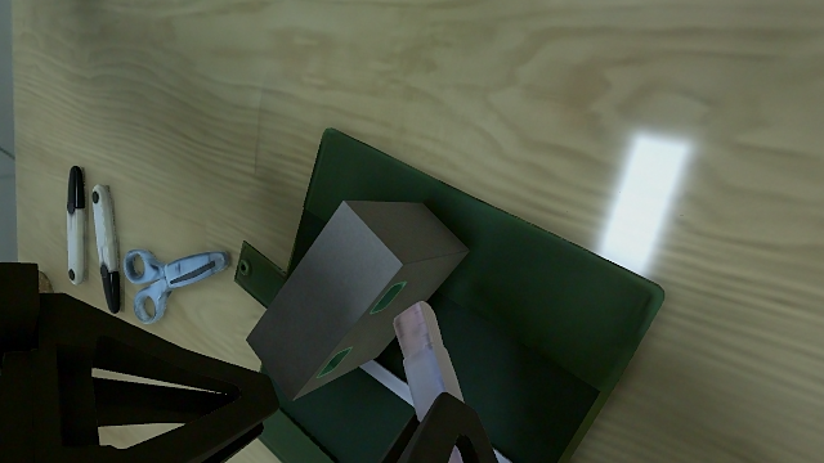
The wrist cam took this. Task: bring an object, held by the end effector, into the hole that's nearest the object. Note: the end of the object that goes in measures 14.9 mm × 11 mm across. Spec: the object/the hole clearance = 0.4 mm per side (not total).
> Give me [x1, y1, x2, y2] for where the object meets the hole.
[330, 260, 530, 460]
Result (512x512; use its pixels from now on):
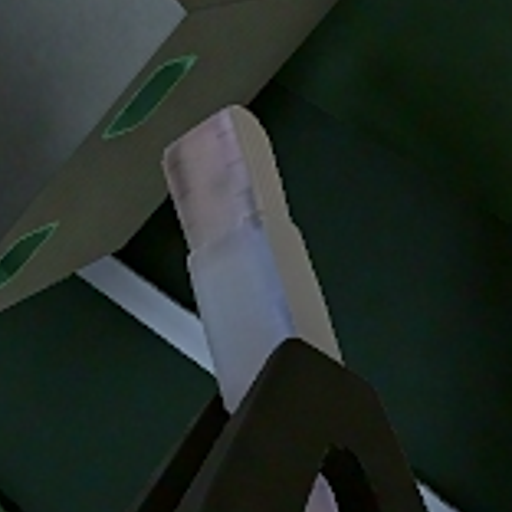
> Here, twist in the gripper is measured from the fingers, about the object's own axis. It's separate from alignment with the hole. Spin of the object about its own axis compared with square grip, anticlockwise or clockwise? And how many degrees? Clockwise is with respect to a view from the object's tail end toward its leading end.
14 degrees clockwise
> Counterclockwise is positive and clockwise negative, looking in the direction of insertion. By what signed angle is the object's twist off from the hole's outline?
-9°
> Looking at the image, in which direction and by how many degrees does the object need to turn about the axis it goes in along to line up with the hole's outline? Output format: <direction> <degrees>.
counterclockwise 9
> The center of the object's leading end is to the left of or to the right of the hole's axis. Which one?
right
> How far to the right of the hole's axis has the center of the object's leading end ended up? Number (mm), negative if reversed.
+3.4
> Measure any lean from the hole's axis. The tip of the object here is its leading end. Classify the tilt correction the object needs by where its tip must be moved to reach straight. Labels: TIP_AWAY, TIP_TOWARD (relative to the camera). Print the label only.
TIP_TOWARD
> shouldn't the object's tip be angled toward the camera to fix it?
yes
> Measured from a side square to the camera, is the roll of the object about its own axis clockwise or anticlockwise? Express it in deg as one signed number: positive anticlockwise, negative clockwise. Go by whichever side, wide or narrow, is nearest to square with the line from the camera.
+30
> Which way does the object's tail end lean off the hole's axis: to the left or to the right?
left
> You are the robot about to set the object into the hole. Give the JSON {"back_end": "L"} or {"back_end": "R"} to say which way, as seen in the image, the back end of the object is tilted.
{"back_end": "L"}
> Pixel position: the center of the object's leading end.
[209, 129]
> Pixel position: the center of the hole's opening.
[150, 96]
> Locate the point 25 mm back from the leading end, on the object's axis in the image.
[252, 276]
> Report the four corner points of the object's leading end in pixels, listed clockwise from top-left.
[157, 144], [227, 96], [260, 114], [191, 160]
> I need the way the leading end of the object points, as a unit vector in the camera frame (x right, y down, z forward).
[-0.24, -0.71, 0.66]
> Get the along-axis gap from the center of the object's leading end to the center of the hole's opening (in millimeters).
10.0
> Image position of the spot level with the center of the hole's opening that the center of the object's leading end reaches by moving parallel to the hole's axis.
[167, 82]
